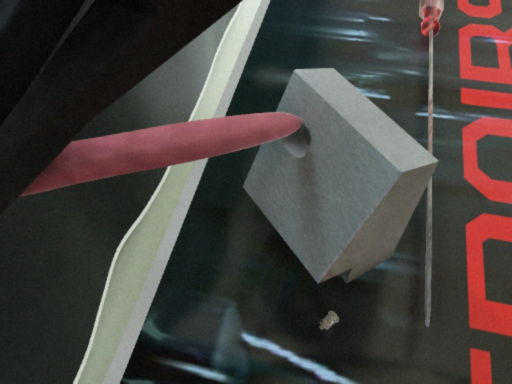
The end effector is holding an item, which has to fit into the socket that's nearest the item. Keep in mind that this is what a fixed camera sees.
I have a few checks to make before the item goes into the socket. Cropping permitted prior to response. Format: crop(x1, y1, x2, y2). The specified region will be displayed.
crop(220, 70, 360, 210)
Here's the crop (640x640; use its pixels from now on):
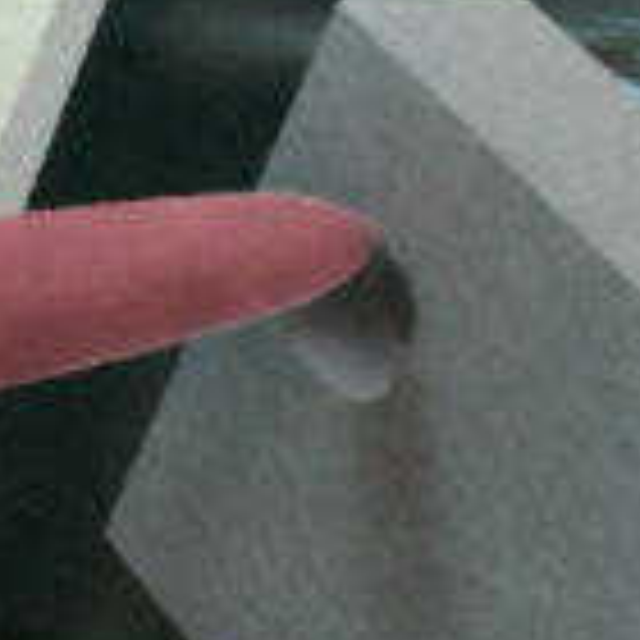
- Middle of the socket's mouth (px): (346, 309)
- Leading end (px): (364, 233)
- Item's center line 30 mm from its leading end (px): (36, 296)
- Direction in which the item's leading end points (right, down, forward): [0.79, -0.23, 0.57]
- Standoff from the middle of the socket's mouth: 1.4 mm
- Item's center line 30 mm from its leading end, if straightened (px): (42, 277)
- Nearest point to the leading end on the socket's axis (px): (334, 311)
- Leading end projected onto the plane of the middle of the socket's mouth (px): (377, 232)
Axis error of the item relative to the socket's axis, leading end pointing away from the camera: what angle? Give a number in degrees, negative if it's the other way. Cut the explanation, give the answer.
-2
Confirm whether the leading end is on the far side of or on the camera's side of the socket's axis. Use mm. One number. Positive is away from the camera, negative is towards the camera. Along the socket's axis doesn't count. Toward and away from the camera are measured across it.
-4.4
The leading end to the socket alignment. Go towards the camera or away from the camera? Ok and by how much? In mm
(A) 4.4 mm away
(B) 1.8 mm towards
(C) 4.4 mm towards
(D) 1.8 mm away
A
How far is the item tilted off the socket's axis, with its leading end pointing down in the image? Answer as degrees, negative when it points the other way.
-2
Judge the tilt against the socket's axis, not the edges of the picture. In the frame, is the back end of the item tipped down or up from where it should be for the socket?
down
